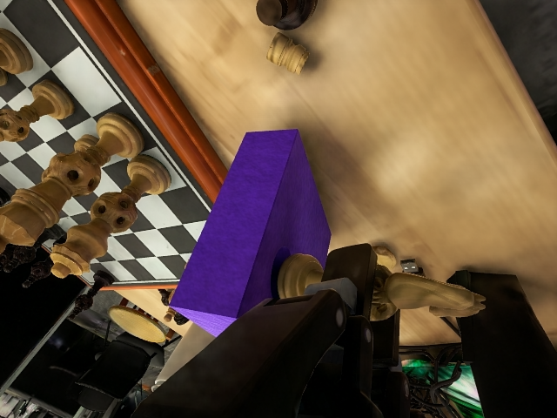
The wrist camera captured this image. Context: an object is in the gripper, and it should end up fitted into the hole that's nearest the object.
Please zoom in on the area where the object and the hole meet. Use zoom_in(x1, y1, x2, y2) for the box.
zoom_in(230, 108, 540, 418)
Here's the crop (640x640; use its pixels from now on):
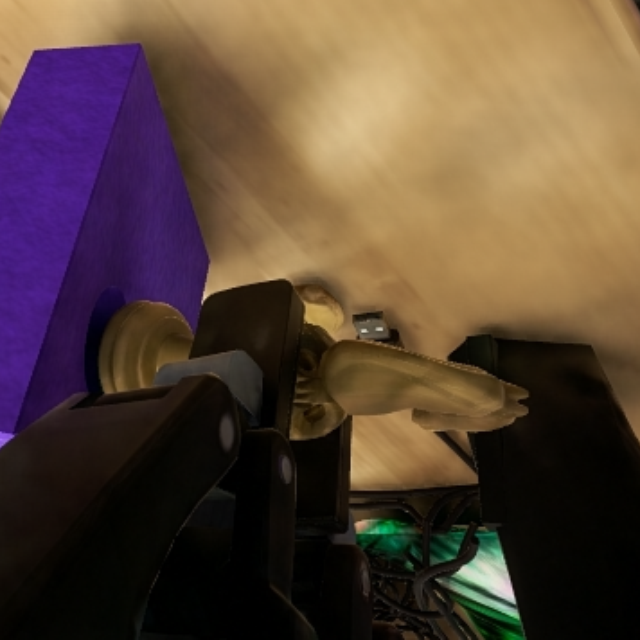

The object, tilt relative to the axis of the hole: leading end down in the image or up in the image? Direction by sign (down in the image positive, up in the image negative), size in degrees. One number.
1

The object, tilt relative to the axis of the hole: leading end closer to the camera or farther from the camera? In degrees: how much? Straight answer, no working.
25° farther

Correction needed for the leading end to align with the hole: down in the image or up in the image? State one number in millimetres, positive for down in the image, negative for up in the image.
-2.7

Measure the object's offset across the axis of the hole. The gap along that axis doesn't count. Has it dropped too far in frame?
Yes
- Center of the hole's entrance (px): (108, 345)
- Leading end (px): (138, 359)
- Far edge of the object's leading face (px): (176, 363)
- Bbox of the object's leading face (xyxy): [95, 300, 176, 420]
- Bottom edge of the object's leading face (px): (132, 421)
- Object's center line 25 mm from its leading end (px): (215, 367)
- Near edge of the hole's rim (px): (85, 342)
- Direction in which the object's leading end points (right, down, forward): [-0.69, 0.09, 0.72]
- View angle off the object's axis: 47°
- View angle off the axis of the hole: 69°
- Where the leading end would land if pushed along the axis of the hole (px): (107, 355)
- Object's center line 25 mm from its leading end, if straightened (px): (233, 371)
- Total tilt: 25°
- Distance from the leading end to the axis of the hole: 2.7 mm
